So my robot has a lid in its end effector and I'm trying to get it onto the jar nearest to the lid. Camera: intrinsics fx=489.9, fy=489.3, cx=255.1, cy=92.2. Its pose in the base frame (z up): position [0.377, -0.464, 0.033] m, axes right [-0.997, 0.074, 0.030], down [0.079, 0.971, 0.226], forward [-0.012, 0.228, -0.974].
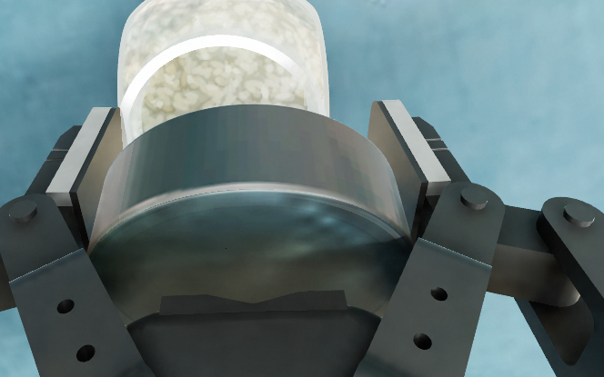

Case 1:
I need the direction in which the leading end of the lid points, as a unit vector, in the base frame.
[-0.04, -0.47, -0.88]
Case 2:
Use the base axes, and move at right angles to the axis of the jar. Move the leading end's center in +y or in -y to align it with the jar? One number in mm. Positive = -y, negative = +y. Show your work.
Move right ≈ -7.4 mm, along [-0.99, 0.11, 0.00]
Move away from the camera ≈ -5.7 mm, along [0.11, 0.99, 0.00]
y: -7.4 × 0.11 + -5.7 × 0.99 = -6.5 mm
Answer: 6.5
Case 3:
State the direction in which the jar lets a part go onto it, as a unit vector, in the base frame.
[0.00, 0.00, -1.00]
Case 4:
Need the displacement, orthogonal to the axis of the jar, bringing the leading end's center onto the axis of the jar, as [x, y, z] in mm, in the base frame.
[6.8, -6.5, 0.0]
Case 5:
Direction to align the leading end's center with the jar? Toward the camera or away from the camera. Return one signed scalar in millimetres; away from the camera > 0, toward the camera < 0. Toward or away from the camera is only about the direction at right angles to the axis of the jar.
-5.7
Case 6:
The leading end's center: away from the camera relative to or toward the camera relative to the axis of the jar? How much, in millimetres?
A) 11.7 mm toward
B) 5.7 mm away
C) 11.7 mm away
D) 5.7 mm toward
B
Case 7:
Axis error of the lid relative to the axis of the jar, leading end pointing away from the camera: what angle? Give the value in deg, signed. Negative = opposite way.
-28
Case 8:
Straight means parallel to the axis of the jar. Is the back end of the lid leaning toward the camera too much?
No
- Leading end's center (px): (250, 207)
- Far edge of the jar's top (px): (220, 238)
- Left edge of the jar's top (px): (114, 138)
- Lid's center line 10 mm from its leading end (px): (251, 246)
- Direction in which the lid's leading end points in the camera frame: [-0.02, -0.66, 0.75]
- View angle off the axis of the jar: 19°
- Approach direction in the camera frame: [-0.03, -0.23, 0.97]
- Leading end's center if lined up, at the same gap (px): (218, 183)
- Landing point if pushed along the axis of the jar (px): (248, 160)
